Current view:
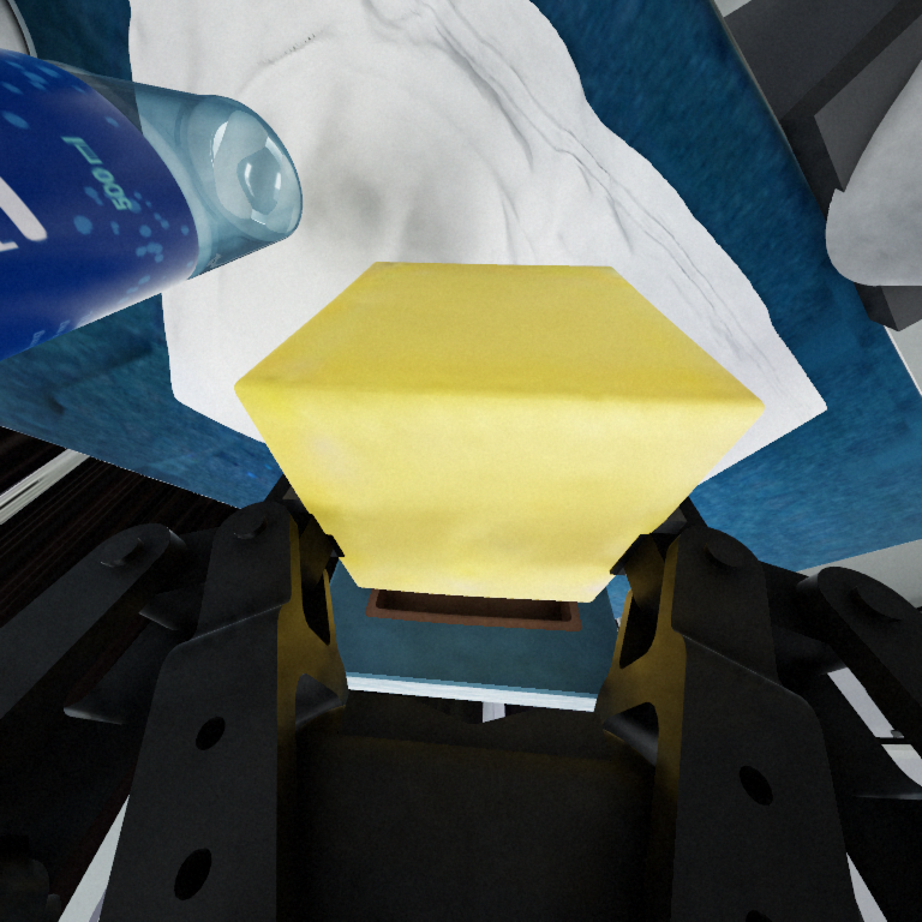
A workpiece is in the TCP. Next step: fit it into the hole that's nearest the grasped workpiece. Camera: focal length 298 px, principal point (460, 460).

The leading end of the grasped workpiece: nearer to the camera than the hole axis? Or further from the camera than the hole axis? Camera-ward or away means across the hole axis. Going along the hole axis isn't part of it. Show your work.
Leading end at (476, 502), hole at (475, 530)
Gap along the axis ≈ 31.4 mm
Pushed straight in, it lands at (474, 544)
Its miss has a component of 14.5 px nearer to the camera
Scale that way ≈ 1.91 px/mm
Offset = 14.5 / 1.91 = 7.6 mm
So: Nearer
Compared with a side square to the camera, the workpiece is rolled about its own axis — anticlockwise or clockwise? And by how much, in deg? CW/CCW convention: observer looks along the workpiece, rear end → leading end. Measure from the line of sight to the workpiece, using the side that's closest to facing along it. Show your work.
Across its leading end, its midline runs from (385, 497) to (570, 507)
Square to the camera, that would run from (385, 496) to (570, 509)
So it's rolled about 1° anticlockwise
So: 1 degree anticlockwise
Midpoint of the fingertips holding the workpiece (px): (480, 437)
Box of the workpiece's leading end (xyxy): [357, 438, 592, 606]
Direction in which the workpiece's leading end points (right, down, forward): [0.00, 0.70, 0.71]
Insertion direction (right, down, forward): [0.01, 0.71, 0.71]
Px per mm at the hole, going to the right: 2.1
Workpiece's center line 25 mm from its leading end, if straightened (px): (478, 455)
